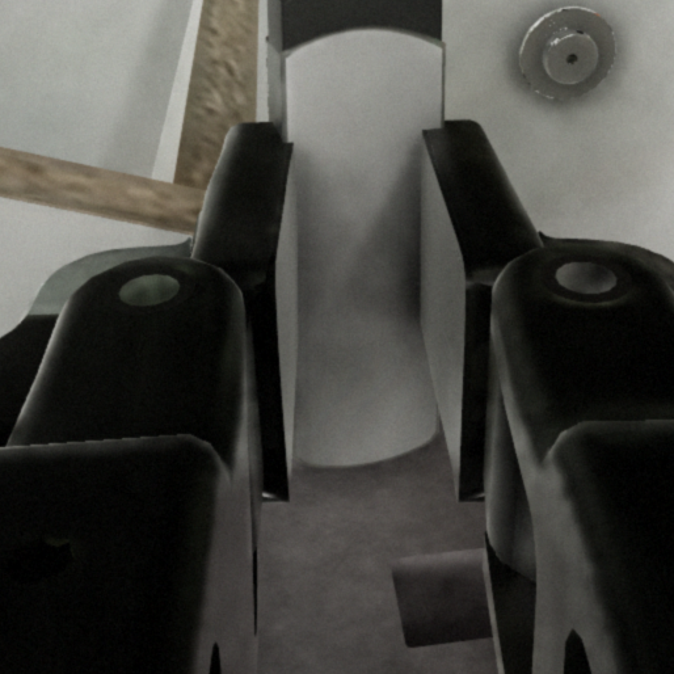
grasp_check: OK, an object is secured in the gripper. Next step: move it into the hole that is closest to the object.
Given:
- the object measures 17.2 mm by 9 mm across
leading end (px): (357, 444)
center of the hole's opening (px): (485, 590)
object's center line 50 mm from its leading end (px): (353, 23)
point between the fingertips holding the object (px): (355, 204)
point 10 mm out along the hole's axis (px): (490, 525)
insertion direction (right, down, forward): [-0.02, 0.89, 0.45]
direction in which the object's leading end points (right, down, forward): [0.00, 0.96, 0.29]
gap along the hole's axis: 9.2 mm
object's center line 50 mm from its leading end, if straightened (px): (361, 48)
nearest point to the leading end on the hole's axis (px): (490, 531)
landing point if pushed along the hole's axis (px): (357, 501)

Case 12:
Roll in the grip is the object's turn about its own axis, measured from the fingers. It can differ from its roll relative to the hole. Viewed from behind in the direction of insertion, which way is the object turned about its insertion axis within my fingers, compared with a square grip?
Anticlockwise

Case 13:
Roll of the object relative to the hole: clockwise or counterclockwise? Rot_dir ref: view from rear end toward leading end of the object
counterclockwise

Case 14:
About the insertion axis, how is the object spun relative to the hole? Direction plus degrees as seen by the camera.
CCW 7°

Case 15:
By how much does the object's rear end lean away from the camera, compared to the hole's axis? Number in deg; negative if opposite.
10

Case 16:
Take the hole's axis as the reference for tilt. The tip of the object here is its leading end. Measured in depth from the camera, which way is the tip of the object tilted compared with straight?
Toward the camera

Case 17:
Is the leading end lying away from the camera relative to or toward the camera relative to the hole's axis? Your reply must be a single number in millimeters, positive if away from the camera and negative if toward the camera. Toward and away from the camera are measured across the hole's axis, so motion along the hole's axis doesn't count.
11.6

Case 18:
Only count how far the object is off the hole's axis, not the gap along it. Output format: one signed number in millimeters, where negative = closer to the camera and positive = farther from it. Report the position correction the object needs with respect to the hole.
-11.6
